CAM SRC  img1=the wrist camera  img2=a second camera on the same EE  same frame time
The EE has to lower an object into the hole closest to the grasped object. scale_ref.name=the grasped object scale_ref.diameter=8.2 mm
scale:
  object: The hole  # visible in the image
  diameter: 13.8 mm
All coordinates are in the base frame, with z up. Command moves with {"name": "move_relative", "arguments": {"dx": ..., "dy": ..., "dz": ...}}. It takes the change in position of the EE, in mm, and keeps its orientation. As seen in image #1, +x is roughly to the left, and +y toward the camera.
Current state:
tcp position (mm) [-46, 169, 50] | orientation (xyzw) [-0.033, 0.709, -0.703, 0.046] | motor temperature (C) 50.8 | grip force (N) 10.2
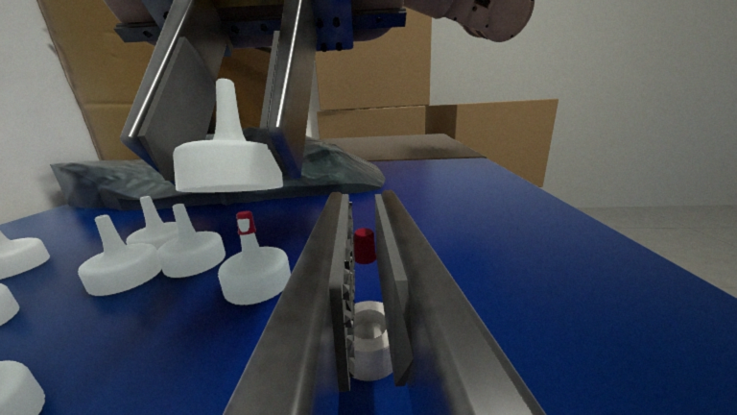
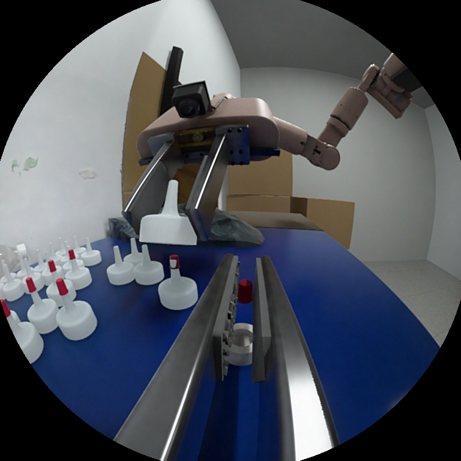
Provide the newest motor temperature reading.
50.8 C
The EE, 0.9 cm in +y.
{"name": "move_relative", "arguments": {"dx": 0, "dy": 9, "dz": 0}}
